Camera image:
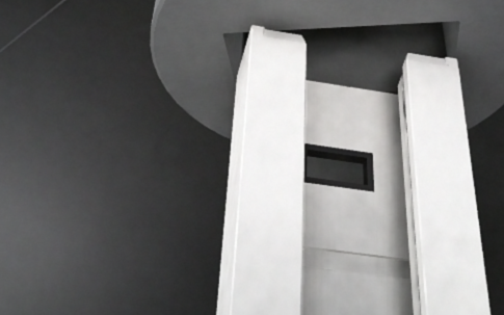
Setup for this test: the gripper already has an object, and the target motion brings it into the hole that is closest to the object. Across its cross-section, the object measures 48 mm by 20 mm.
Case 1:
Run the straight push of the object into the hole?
Not yet. Turn the object 18° anticlockwise, as seen from its rear end. Then guide it straight in.

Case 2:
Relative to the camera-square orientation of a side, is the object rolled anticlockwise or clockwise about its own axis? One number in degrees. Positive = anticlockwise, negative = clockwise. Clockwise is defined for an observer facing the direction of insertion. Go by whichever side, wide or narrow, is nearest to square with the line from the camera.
-17

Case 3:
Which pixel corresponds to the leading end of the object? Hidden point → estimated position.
[344, 67]

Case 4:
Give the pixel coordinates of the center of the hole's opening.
[341, 62]

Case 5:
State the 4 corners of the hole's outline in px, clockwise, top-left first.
[222, 33], [460, 20], [451, 88], [238, 98]

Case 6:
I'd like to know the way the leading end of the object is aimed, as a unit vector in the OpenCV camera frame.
[0.04, -0.81, 0.58]

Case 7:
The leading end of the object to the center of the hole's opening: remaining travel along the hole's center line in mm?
1.4 mm

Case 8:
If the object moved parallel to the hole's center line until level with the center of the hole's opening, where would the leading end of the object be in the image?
[344, 62]

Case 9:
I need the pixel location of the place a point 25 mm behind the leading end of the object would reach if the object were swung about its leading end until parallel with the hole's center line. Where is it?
[347, 158]
